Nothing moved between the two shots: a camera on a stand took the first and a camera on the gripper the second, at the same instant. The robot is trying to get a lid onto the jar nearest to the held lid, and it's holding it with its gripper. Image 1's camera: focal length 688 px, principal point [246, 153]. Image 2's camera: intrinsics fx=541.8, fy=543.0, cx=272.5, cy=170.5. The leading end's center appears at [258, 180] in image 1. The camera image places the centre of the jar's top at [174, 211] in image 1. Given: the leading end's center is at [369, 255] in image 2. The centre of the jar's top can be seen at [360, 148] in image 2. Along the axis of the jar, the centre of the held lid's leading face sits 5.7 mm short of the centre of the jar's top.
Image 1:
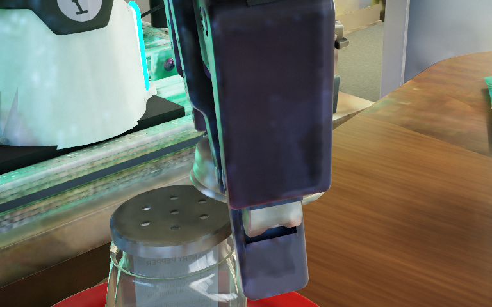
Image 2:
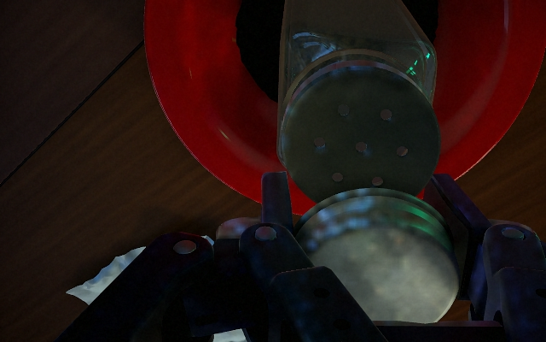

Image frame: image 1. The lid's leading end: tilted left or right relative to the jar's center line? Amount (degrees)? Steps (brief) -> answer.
Leading end at [258, 180]
10 mm back along its center line: [262, 153]
If it were straight, that would be at [257, 153]
The difference has a component of 4.2 px right
At about 2.99 px/mm, that's 4.2 / 2.99 = 1.4 mm
Its rear end leans asin(1.4 / 10) = 8° that way, so its leading end points left
=> 8° left
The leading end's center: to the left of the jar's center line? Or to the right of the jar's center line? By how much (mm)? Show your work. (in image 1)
Leading end at [258, 180], jar at [174, 211]
Gap along the axis ≈ 5.7 mm
Pushed straight on, it lands at [258, 195]
Its miss has a component of 84.4 px right
Scale that way ≈ 2.98 px/mm
Offset = 84.4 / 2.98 = 28.3 mm
=> 28.3 mm right
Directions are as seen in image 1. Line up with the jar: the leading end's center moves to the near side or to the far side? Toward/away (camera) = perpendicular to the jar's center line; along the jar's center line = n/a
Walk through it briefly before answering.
Image 1: leading end at [258, 180], jar at [174, 211]
Image 2: leading end at [369, 255], jar at [360, 148]
Let g be the gap along the axis, d the offset away from image 1's camera, and s the offset to the right in image 1
s ≈ 28.3 mm
In image 1 it looks 8.1 mm out along the axis: 0.88 g + 0.48 d - 0.03 s = 8.1
In image 2 it looks -5.6 mm across the axis (right is positive): 0.89 d - 0.46 s = -5.6
Solving: g = 5.6 mm, d = 8.3 mm
=> near side
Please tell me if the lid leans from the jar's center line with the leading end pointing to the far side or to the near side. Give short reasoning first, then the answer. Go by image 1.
If it were straight, the lid would be seen about 64° from end-on
It's seen about 68° from end-on
Its rear end leans 68 - 64 = 4° to the far side, so its leading end points to the near side
=> near side
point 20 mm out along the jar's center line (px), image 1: [170, 156]
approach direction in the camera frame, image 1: [0.02, 0.91, 0.41]
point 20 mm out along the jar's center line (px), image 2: [371, 186]
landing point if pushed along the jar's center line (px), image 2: [366, 242]
